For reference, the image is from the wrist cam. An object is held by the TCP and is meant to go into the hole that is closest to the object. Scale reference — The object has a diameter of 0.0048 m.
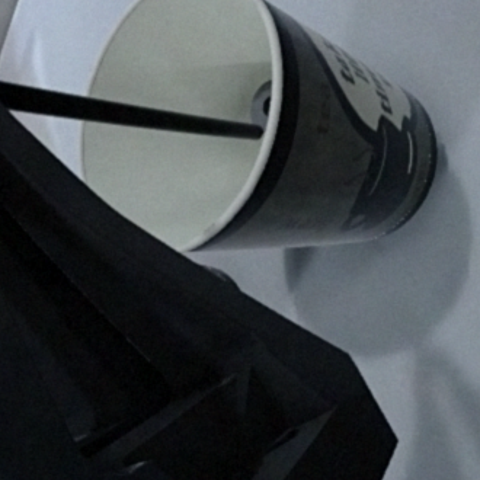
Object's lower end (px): [255, 132]
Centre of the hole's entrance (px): [270, 106]
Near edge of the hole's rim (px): [277, 107]
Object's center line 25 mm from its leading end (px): [214, 127]
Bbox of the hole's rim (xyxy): [262, 95, 277, 116]
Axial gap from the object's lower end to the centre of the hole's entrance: 3.9 mm
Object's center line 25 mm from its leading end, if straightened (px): [191, 115]
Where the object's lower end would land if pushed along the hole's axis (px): [264, 134]
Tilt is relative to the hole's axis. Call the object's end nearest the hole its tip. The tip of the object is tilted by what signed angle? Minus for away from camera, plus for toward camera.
-20°
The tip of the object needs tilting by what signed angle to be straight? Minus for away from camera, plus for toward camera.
+20°
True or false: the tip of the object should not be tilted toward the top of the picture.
True
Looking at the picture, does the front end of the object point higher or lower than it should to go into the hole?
higher
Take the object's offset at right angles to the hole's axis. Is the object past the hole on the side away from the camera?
No
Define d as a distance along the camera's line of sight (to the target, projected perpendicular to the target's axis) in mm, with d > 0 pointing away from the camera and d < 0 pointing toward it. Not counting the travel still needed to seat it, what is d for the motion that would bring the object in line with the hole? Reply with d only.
1.2
